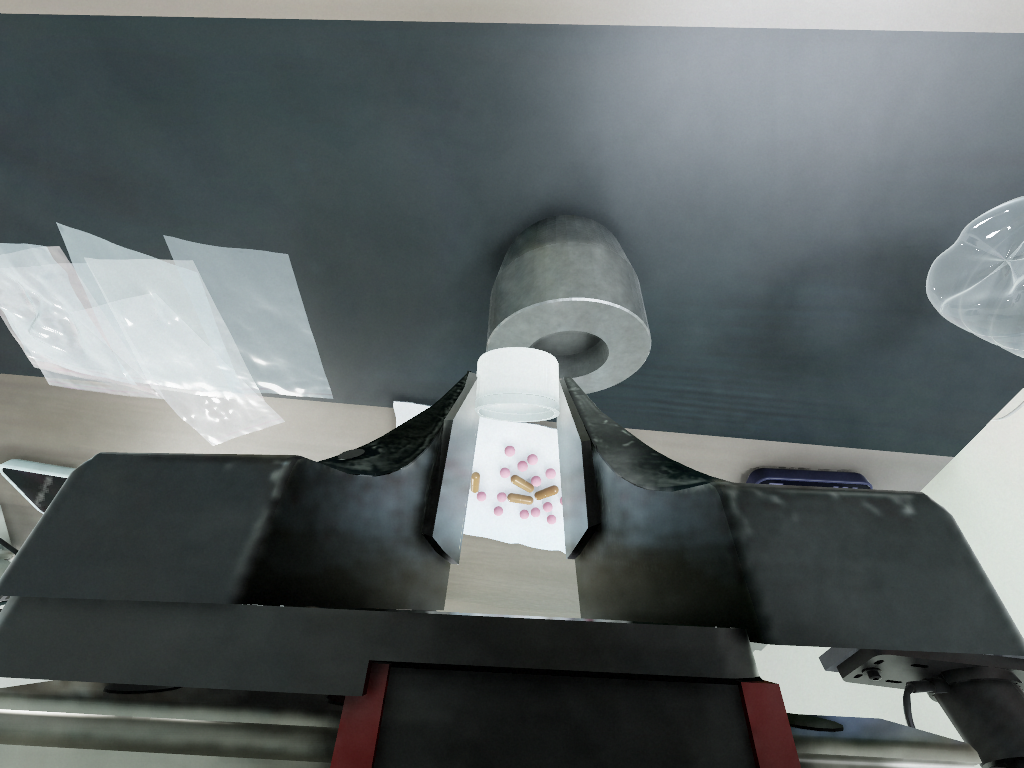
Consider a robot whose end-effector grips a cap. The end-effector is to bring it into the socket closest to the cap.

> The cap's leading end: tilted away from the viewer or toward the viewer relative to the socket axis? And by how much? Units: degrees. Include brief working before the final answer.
Leading end at (517,361)
20 mm back along its center line: (516,410)
If it were straight, that would be at (516,406)
The difference has a component of 6.2 px away from the viewer
At about 1.28 px/mm, that's 6.2 / 1.28 = 4.8 mm
Its rear end leans asin(4.8 / 20) = 14° that way, so its leading end points toward the viewer
So: 14° toward

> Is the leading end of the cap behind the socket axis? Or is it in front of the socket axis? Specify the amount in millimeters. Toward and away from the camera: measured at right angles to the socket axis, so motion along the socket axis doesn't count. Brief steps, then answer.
Leading end at (517,361), socket at (566,356)
Gap along the axis ≈ 4.4 mm
Pushed straight in, it lands at (518,352)
Its miss has a component of 5.9 px toward the viewer
Scale that way ≈ 1.48 px/mm
Offset = 5.9 / 1.48 = 4.0 mm
So: 4.0 mm in front

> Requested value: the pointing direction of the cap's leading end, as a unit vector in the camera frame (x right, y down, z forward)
[0.04, -0.95, 0.30]

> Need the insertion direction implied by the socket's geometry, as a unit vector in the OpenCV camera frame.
[0.03, -0.85, 0.52]
